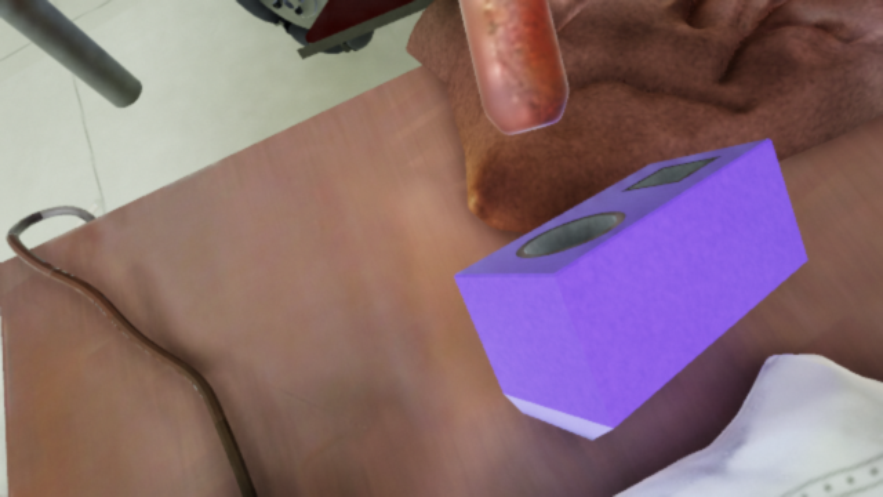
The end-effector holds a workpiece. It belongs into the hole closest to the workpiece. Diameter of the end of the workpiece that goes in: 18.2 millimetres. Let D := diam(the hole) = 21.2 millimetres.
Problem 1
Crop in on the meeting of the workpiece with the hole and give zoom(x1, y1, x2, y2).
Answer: zoom(430, 0, 790, 360)
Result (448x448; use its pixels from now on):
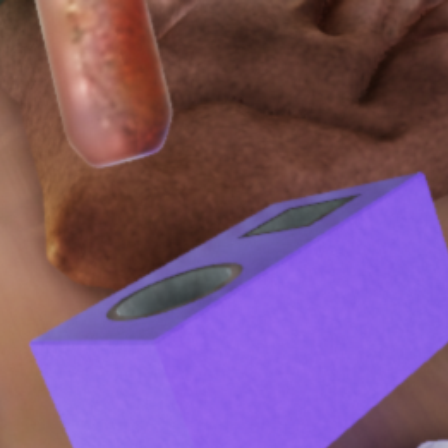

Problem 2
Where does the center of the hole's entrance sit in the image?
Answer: (172, 291)

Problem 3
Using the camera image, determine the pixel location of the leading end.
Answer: (127, 160)

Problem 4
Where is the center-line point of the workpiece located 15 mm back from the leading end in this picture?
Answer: (107, 72)

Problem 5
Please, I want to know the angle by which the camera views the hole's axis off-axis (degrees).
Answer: 77

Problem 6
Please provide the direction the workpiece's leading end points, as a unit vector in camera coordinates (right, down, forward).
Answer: [0.24, 0.96, 0.10]

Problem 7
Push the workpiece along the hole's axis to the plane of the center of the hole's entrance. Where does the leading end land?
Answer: (176, 291)

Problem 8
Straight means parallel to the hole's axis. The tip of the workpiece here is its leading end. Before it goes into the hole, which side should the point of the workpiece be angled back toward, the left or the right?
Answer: It should be angled back toward the right.

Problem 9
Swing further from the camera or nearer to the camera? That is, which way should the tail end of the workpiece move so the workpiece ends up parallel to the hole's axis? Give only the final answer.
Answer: nearer

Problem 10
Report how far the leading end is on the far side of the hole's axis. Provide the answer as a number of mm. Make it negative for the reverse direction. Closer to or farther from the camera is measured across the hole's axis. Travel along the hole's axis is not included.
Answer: -1.5
